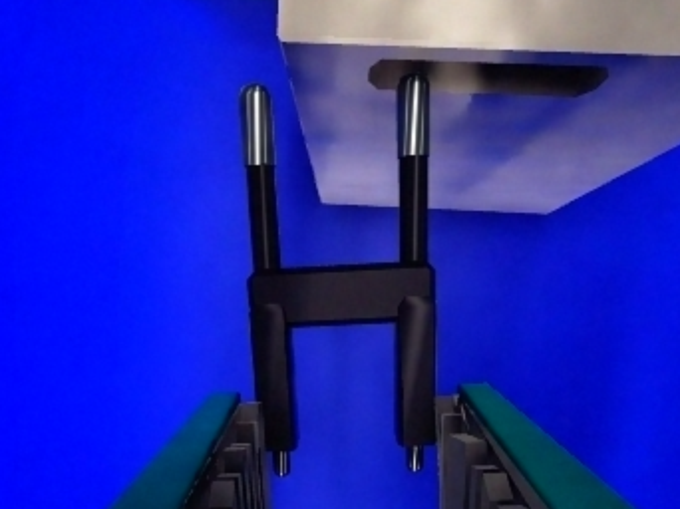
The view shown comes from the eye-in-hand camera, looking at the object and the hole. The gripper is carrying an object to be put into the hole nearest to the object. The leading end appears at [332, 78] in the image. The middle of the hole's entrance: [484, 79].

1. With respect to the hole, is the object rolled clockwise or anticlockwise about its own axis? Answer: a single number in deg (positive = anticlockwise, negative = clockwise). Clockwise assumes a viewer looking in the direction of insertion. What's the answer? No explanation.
-1

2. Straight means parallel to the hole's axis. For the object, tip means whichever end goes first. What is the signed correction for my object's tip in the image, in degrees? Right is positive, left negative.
5°

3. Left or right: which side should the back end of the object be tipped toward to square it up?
Left

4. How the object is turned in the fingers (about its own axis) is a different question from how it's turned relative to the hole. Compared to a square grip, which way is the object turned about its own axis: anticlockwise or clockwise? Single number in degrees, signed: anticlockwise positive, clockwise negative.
1

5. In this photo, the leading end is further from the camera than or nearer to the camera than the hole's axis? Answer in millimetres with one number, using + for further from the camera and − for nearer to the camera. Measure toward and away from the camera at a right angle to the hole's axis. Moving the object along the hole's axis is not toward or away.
-3.3

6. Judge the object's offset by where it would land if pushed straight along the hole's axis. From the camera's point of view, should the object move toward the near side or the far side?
Toward the far side.

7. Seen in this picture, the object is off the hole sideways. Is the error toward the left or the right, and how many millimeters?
Toward the left, 17.8 mm

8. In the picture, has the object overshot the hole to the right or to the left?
It has overshot to the left.

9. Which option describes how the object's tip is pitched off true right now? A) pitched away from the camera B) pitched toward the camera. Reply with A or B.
B

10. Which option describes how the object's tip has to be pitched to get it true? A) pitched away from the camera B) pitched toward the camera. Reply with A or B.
A

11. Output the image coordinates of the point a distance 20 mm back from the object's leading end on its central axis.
[339, 256]

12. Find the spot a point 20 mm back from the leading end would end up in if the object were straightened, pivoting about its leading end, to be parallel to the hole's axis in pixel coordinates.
[323, 255]

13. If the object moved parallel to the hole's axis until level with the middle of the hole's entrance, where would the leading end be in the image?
[333, 65]
